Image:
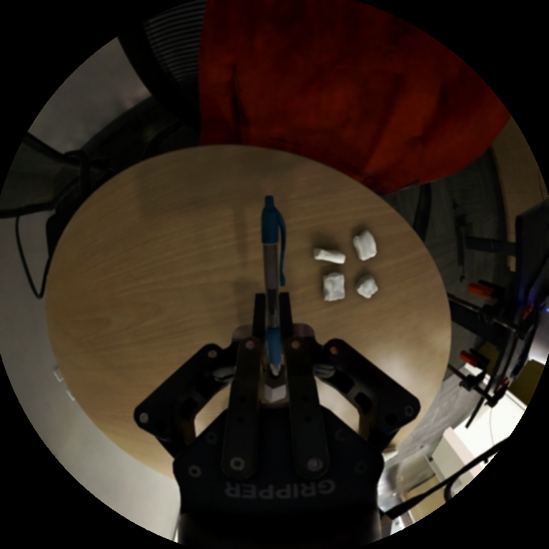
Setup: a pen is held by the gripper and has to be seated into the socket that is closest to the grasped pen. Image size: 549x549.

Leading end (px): (276, 374)
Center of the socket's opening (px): (274, 374)
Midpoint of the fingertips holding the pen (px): (272, 304)
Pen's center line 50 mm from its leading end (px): (274, 329)
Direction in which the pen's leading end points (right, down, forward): [0.03, 0.94, 0.35]
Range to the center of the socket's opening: 19.0 cm
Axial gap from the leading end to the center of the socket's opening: 10.8 mm
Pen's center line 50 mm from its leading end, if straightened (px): (279, 342)
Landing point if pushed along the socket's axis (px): (275, 378)

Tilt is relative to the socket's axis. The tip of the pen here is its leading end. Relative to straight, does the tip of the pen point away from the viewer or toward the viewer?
toward

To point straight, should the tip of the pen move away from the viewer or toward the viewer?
away

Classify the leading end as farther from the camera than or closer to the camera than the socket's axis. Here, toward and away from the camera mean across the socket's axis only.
Closer

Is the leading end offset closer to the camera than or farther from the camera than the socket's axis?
Closer

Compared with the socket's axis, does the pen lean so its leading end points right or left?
Right

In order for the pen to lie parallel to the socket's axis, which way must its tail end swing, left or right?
Right
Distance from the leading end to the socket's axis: 5.0 mm
